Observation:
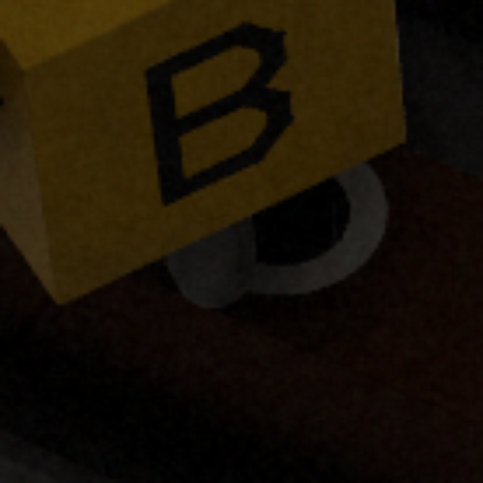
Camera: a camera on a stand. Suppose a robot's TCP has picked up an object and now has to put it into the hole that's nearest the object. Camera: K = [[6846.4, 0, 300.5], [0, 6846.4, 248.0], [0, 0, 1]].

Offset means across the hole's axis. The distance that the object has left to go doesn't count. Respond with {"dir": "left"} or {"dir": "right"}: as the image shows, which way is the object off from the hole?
{"dir": "left"}
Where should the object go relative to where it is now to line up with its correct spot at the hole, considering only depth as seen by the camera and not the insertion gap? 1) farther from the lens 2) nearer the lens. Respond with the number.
1
